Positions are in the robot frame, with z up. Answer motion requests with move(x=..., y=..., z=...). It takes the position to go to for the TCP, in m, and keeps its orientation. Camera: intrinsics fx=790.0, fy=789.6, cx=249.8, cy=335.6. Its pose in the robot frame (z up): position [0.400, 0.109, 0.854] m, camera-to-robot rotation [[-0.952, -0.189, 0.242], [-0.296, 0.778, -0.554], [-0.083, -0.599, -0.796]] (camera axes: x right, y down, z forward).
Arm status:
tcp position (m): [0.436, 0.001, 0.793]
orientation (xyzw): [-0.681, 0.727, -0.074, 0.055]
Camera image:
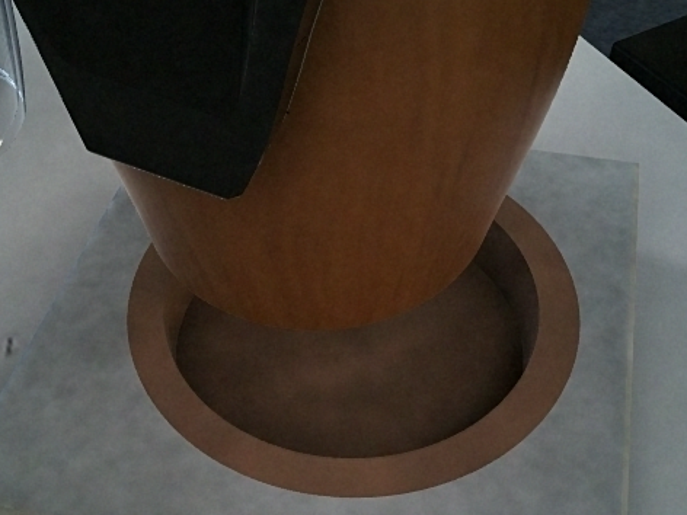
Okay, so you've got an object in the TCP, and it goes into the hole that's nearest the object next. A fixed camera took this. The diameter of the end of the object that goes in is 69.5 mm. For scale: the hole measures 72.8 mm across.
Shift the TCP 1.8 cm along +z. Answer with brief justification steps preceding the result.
Now at [0.436, 0.001, 0.793]
Move by [0.000, 0.000, 0.018]
x: 0.436 + 0.000 = 0.436
y: 0.001 + 0.000 = 0.001
z: 0.793 + 0.018 = 0.811
So: move(x=0.436, y=0.001, z=0.811)

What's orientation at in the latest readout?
[-0.681, 0.727, -0.074, 0.055]

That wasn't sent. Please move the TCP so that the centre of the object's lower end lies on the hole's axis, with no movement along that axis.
move(x=0.427, y=0.012, z=0.793)
